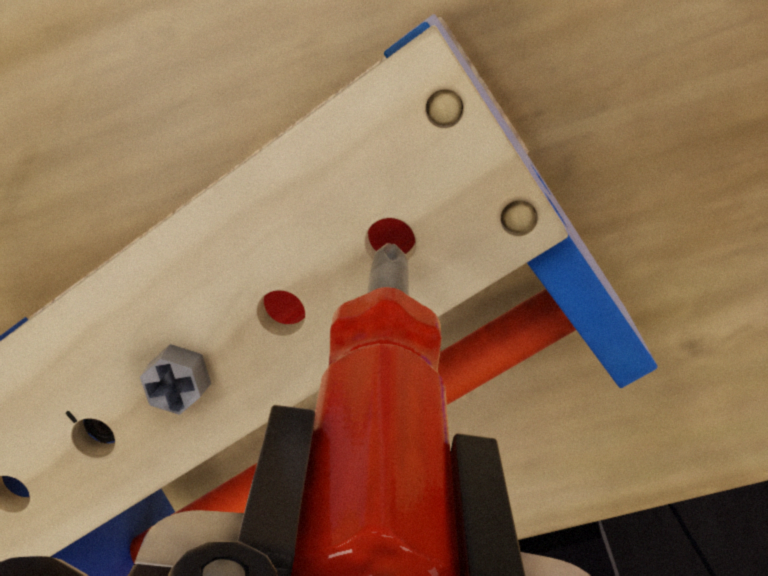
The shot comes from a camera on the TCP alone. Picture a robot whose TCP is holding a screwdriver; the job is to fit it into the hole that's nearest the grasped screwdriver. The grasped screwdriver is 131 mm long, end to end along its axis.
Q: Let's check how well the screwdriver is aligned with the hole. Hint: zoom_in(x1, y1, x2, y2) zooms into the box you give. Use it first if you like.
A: zoom_in(330, 190, 440, 300)
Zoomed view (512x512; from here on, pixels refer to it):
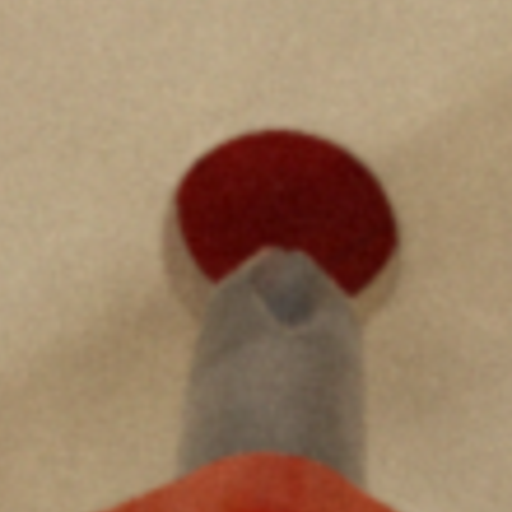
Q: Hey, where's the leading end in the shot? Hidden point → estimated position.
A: (281, 277)
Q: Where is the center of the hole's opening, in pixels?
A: (279, 246)
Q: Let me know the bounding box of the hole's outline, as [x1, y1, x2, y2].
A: [162, 133, 396, 357]
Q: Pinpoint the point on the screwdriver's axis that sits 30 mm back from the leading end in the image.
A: (268, 488)
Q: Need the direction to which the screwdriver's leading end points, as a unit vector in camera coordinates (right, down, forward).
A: [0.03, -0.41, 0.91]
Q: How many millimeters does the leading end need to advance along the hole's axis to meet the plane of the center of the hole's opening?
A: 9 mm
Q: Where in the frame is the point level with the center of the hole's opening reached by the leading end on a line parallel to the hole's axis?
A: (292, 232)
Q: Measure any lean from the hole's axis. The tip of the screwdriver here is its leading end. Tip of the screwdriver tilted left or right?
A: Left
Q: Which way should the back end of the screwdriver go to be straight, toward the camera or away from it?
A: Toward the camera, by 4°.
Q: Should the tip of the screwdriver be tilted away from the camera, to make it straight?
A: Yes
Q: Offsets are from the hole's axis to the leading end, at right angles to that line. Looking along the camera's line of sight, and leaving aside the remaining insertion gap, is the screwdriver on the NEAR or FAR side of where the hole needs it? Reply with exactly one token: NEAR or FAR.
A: NEAR
